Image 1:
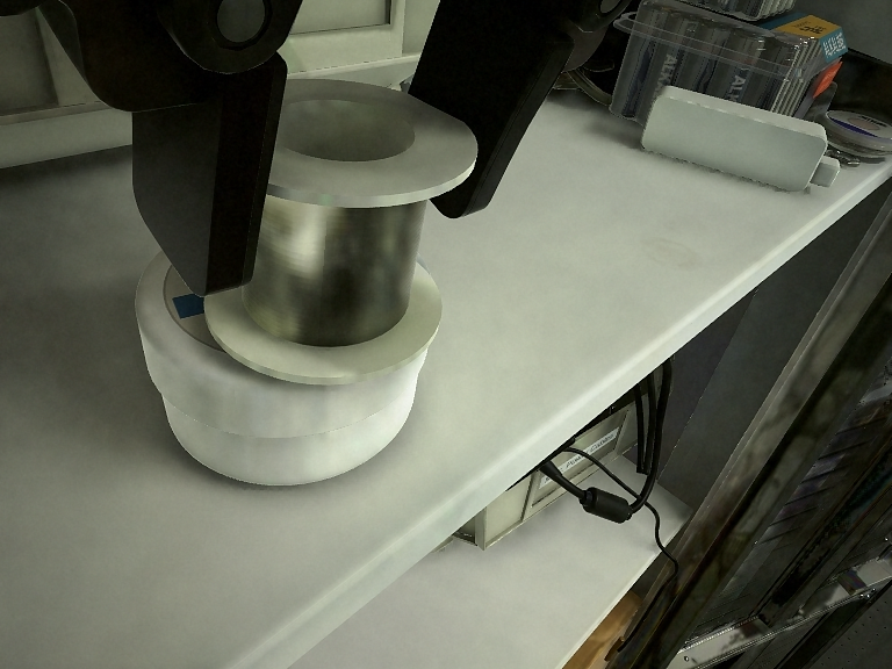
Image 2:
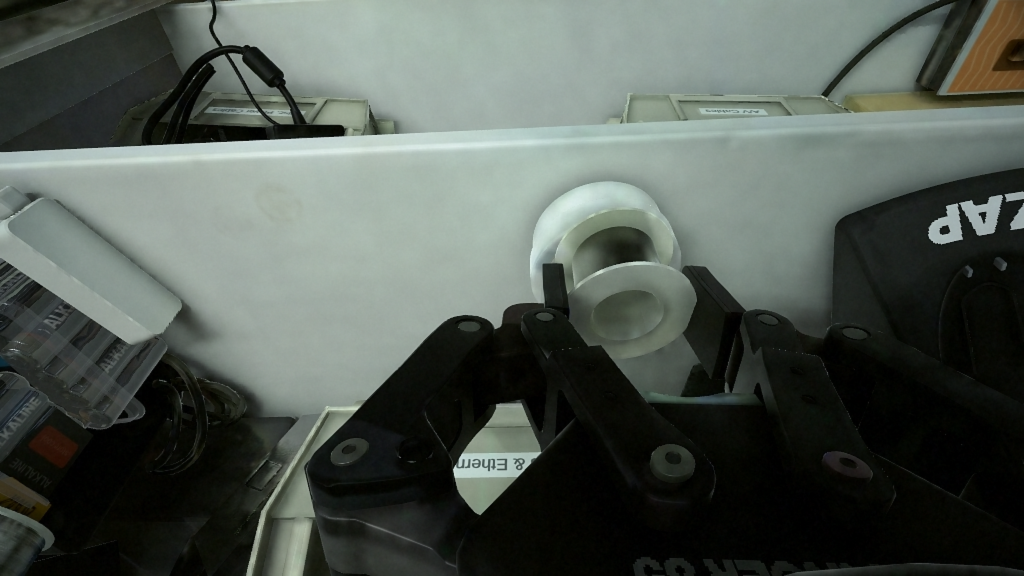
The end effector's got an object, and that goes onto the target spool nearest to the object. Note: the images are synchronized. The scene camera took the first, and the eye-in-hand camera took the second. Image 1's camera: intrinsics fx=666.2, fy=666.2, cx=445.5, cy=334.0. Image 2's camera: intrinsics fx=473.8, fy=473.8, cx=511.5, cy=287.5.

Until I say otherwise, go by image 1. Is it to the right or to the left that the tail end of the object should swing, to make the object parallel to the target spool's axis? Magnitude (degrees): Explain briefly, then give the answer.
Leading end at (326, 301)
30 mm back along its center line: (334, 144)
If it were straight, that would be at (332, 144)
The difference has a component of 1.4 px to the right
At about 6.59 px/mm, that's 1.4 / 6.59 = 0.2 mm
Its tail end leans asin(0.2 / 30) = 0° that way
Answer: 0°
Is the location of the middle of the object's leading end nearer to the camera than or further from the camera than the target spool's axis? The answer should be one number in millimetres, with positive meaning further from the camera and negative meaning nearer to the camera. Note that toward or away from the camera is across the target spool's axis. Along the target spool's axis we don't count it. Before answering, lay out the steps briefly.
Image 1: leading end at (326, 301), target spool at (293, 276)
Image 2: leading end at (612, 256), target spool at (604, 277)
Let g be the gap along the axis, d the offset away from image 1's camera, and s the offset to the right in image 1
s ≈ 6.2 mm
In image 1 it looks -4.4 mm out along the axis: 0.83 g + 0.56 d - 0.02 s = -4.4
In image 2 it looks 4.3 mm across the axis (right is positive): -0.77 d - 0.63 s = 4.3
Solving: g = 2.0 mm, d = -10.7 mm
Answer: -10.7
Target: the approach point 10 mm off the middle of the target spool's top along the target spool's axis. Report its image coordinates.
(293, 231)
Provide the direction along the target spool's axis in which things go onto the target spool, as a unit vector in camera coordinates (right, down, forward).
[-0.14, 0.78, 0.62]
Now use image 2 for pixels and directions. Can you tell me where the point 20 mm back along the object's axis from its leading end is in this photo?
(620, 292)
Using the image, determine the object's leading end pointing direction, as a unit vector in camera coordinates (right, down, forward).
[0.02, -0.67, 0.74]
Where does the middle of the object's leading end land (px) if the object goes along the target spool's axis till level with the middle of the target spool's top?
(611, 253)
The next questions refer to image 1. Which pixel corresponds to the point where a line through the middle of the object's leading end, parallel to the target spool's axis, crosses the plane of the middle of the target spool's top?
(326, 310)
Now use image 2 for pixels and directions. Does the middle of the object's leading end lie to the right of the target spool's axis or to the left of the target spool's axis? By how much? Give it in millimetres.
4.5 mm right
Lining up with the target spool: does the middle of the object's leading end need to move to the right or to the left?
left
